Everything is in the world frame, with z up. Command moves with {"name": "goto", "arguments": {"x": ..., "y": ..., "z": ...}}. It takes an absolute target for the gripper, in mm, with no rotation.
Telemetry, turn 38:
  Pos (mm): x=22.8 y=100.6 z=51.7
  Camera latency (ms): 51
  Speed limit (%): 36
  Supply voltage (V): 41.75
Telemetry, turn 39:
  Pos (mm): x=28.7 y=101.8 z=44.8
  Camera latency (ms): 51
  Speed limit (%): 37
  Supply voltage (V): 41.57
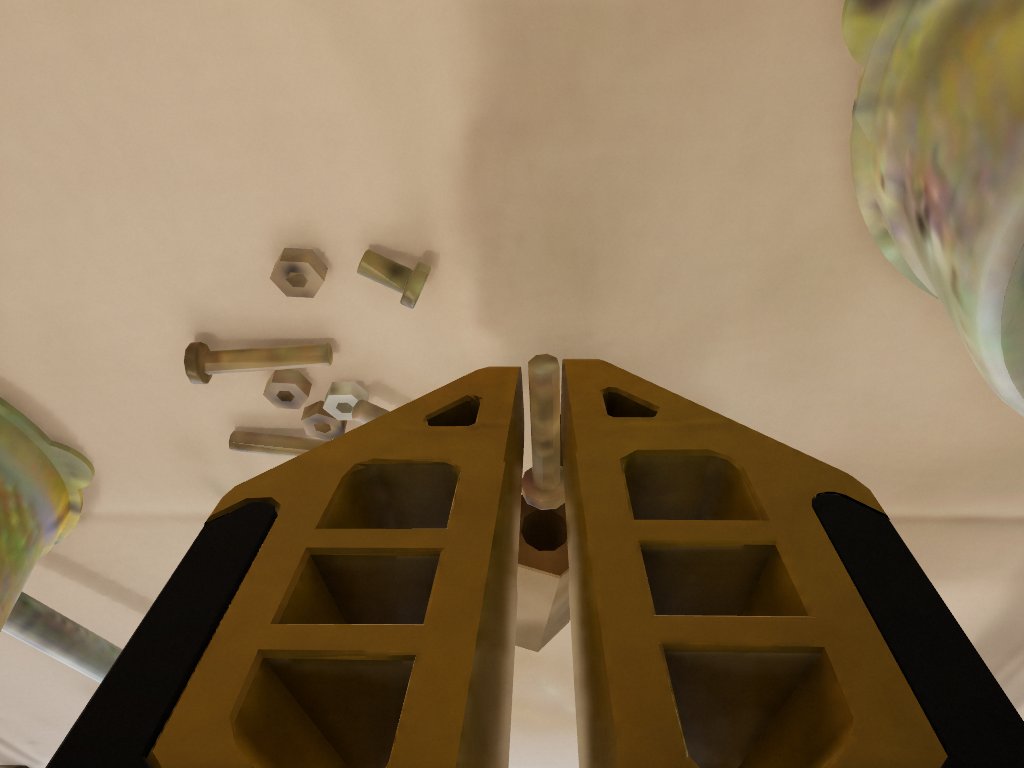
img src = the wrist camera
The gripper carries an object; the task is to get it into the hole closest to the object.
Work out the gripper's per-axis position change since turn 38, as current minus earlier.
x=5.9 y=1.2 z=-6.9
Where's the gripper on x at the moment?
28.7
